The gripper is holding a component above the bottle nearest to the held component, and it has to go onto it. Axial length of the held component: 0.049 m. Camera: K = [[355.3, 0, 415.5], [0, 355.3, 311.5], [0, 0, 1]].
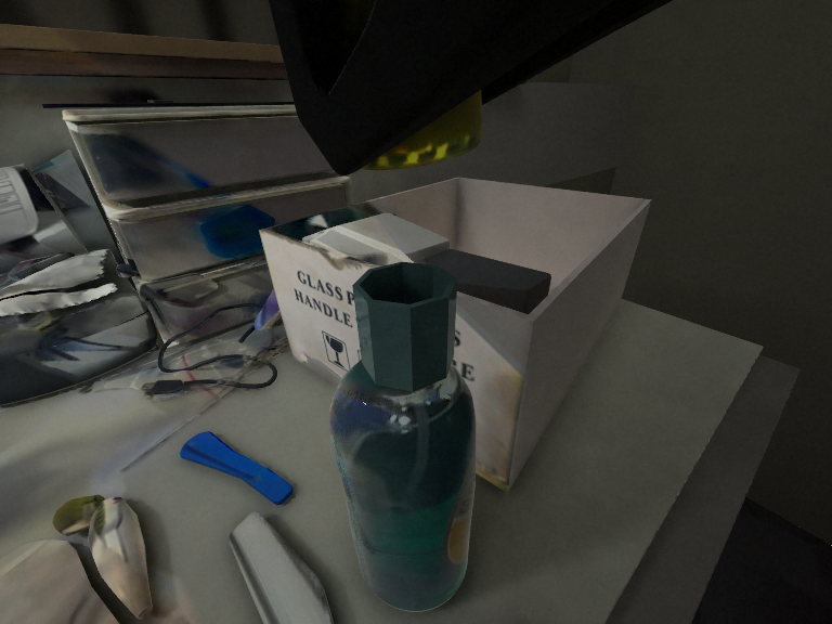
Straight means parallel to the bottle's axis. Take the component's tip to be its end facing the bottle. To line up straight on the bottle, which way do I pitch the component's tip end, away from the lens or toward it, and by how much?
Toward the lens, 5°

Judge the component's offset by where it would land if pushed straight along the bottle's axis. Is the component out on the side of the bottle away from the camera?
Yes

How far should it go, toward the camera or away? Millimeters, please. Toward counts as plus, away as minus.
+7 mm

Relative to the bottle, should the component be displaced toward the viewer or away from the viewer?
Toward the viewer

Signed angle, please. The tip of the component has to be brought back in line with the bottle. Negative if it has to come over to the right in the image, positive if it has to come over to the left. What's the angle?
7°

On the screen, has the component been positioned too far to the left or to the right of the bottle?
It has been positioned too far to the right.

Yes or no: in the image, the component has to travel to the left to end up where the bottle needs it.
Yes

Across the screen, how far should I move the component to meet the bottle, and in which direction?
2 mm to the left
